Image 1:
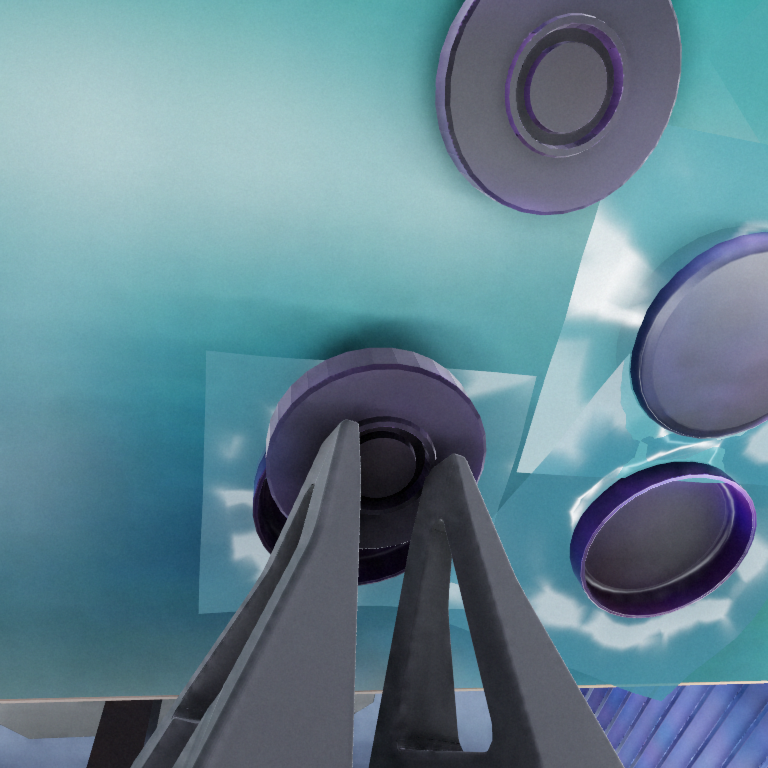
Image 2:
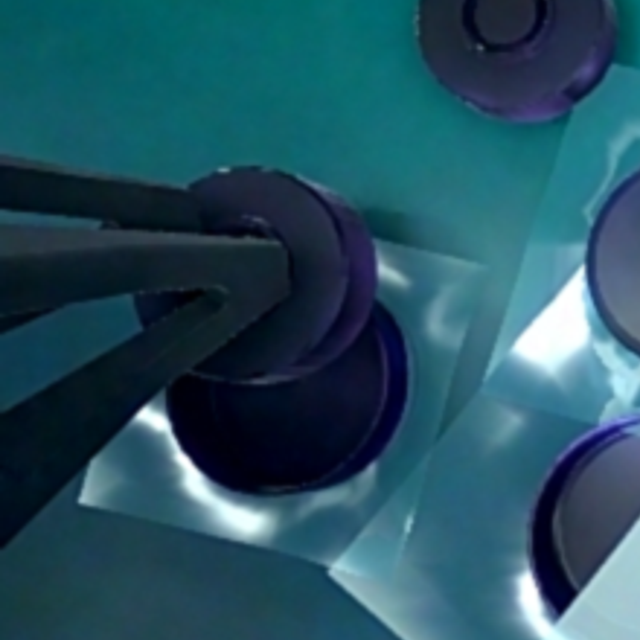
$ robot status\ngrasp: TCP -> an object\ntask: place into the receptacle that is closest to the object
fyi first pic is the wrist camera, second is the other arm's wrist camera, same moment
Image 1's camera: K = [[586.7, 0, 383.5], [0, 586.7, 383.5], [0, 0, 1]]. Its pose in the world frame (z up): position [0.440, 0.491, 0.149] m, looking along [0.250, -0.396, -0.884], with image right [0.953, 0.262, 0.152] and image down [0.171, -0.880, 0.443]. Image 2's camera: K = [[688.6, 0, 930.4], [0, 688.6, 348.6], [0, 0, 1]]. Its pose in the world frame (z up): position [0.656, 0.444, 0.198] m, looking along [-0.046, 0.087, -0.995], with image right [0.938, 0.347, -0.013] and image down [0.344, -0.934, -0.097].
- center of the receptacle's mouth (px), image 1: [359, 508]
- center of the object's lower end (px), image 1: [372, 439]
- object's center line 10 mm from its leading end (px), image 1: [378, 461]
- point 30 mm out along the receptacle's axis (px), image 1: [373, 584]
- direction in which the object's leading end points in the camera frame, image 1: [-0.16, -0.46, 0.88]
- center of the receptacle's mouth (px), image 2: [276, 382]
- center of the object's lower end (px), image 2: [281, 280]
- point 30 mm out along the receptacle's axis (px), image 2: [151, 375]
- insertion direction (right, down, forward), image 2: [0.01, 0.10, 1.00]
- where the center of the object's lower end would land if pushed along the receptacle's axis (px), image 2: [304, 285]
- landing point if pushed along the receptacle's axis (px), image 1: [369, 427]
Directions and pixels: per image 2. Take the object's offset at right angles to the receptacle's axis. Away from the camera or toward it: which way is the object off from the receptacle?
toward
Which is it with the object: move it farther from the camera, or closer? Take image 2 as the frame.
Move it farther from the camera, 2 mm.
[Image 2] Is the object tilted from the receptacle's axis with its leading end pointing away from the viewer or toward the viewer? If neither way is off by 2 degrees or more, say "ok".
ok
